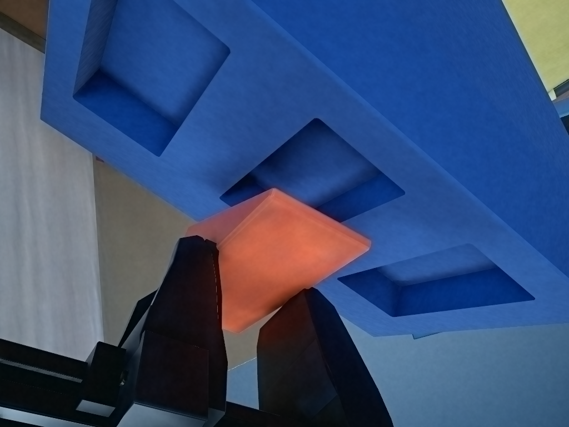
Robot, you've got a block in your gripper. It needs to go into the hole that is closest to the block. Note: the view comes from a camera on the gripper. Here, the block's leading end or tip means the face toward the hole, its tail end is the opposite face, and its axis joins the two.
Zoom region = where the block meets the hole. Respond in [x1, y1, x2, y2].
[100, 10, 440, 350]
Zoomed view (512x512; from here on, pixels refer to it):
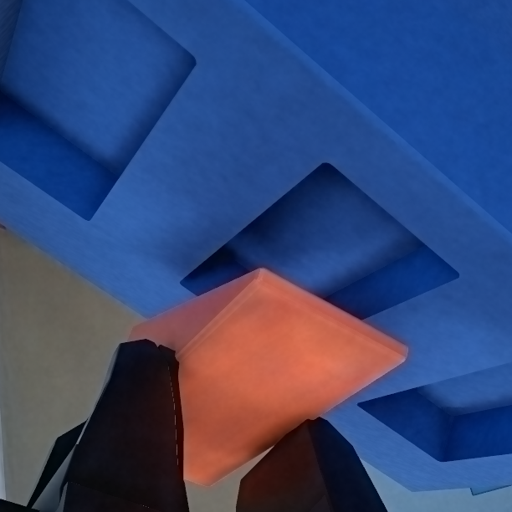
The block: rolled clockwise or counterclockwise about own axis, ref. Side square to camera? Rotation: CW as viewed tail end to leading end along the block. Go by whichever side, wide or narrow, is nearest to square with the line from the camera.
clockwise
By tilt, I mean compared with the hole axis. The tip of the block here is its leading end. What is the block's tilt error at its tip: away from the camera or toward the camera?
The tip is off by 10° toward the camera.
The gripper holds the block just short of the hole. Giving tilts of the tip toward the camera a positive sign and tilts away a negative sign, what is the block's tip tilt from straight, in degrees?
+10°
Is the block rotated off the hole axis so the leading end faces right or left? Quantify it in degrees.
left, 7°
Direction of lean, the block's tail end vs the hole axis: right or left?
right
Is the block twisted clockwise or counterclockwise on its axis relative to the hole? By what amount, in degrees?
clockwise, 2°
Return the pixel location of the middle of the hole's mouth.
(299, 279)
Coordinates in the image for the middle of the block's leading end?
(251, 333)
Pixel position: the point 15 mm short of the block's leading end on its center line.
(226, 410)
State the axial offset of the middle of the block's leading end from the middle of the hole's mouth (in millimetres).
15.0 mm
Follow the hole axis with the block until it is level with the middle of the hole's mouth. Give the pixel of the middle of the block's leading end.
(280, 272)
